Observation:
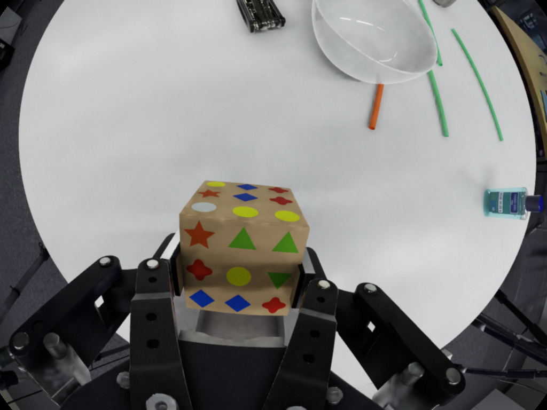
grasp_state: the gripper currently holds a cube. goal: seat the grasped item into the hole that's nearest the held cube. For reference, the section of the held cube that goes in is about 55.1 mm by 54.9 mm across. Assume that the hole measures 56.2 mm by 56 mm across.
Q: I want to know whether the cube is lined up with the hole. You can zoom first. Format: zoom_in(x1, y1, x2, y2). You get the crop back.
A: zoom_in(70, 160, 320, 410)
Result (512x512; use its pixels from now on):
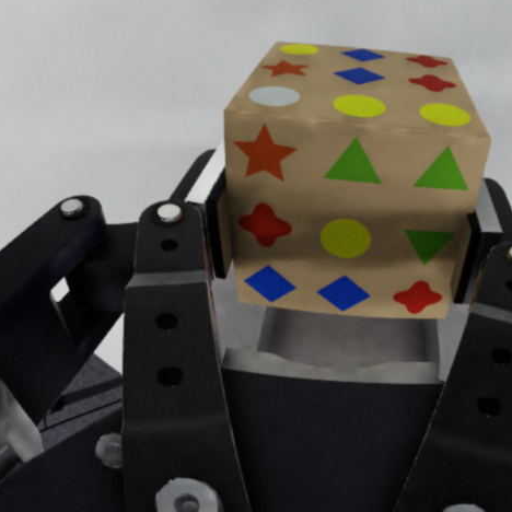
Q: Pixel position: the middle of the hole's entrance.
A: [352, 302]
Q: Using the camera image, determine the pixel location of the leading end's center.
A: [348, 250]
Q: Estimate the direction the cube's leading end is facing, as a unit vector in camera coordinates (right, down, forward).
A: [-0.11, 0.93, 0.35]
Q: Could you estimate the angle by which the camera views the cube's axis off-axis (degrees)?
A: 49 degrees
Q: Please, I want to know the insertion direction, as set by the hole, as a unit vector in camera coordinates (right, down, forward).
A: [-0.13, 0.89, 0.43]
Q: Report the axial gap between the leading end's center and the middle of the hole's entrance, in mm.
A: 25.7 mm
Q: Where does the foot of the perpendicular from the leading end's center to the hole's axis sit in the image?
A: [355, 250]
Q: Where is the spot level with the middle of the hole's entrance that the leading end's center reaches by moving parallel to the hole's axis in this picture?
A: [345, 302]
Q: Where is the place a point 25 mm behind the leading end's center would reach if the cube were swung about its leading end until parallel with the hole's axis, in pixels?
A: [352, 185]
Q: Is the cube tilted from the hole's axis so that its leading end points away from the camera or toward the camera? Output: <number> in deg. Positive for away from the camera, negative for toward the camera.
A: -5
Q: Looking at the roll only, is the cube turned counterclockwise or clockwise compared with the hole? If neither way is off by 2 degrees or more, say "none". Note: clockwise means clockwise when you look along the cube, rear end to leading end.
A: none
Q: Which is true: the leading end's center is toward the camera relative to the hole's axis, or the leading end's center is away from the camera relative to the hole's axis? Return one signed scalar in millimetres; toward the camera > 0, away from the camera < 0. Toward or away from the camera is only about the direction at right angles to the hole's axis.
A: 0.3
